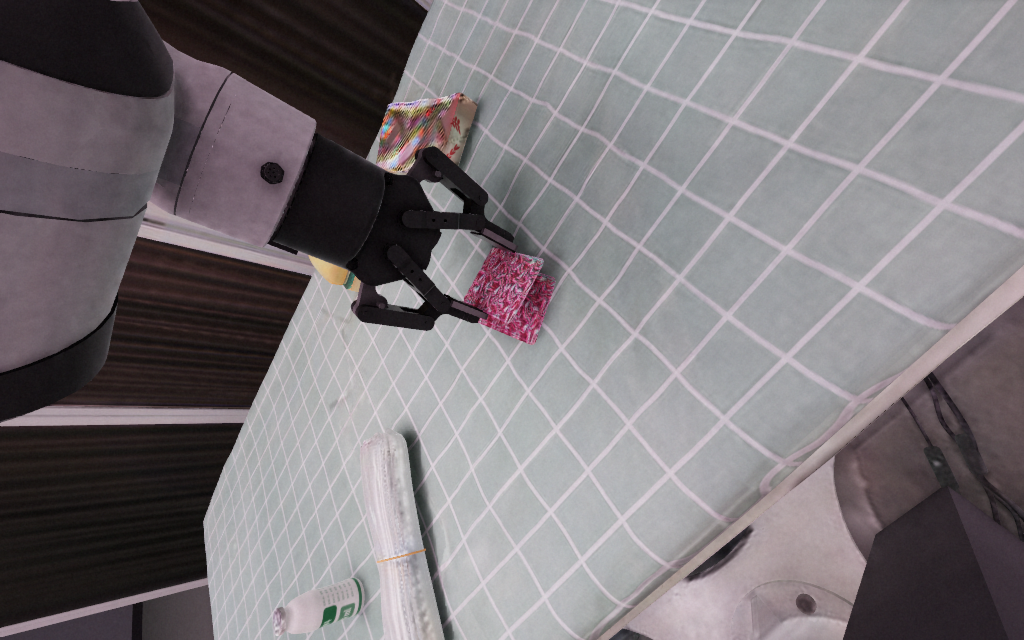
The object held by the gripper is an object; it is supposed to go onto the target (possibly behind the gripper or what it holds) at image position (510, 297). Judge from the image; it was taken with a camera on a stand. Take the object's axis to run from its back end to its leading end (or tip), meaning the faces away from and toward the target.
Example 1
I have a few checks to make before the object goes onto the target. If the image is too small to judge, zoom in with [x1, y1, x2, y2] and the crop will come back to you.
[430, 200, 600, 370]
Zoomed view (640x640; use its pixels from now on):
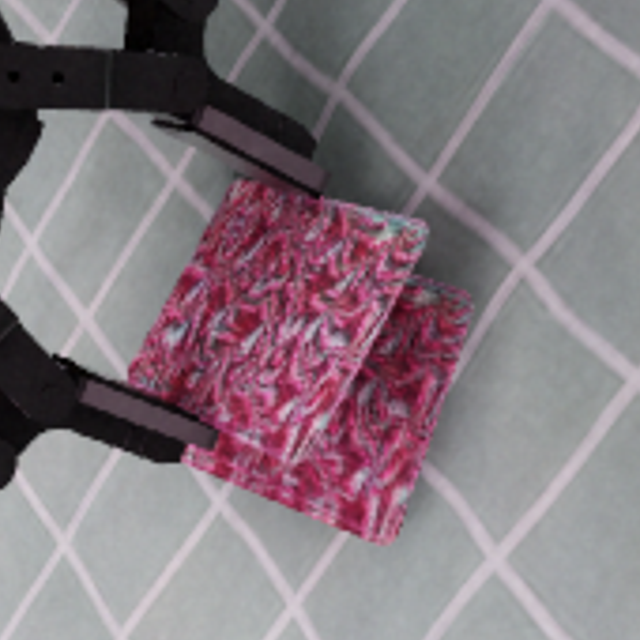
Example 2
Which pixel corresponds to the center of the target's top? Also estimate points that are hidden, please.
[301, 367]
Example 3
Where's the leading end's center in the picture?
[242, 351]
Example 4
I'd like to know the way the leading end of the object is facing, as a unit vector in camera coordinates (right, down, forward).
[0.70, 0.44, 0.57]
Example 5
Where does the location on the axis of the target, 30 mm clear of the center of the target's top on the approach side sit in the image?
[207, 341]
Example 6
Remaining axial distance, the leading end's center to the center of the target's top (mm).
19.4 mm
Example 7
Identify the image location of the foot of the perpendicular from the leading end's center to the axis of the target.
[241, 351]
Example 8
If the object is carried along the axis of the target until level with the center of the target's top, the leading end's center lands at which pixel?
[302, 367]
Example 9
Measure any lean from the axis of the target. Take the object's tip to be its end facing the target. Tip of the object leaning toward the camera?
Yes
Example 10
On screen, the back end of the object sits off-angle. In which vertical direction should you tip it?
Down
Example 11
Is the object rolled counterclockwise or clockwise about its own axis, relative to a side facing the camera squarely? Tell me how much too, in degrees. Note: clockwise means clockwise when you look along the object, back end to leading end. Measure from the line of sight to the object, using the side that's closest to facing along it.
5° counterclockwise
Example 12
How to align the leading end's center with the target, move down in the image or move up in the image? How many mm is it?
0.1 mm up
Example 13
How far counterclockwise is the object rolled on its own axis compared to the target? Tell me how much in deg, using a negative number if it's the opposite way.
0
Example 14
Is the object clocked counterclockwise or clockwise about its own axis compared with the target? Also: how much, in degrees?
0°
